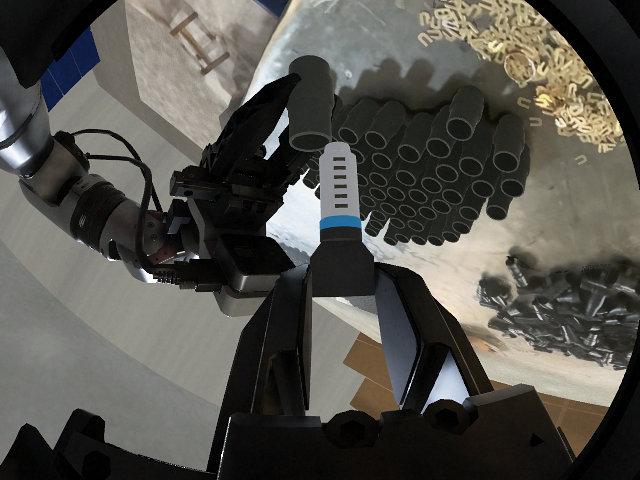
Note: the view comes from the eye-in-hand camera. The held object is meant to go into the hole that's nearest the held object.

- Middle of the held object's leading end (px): [337, 147]
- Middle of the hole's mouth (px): [310, 143]
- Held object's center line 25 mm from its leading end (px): [339, 207]
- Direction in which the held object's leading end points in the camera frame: [-0.02, -0.99, 0.16]

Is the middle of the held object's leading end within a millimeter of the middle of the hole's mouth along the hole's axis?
No
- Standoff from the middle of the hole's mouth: 13.8 mm
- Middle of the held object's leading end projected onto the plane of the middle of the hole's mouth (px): [335, 118]
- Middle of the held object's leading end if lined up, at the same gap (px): [310, 168]

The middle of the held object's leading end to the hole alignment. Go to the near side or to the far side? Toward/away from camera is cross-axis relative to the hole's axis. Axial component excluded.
Far side
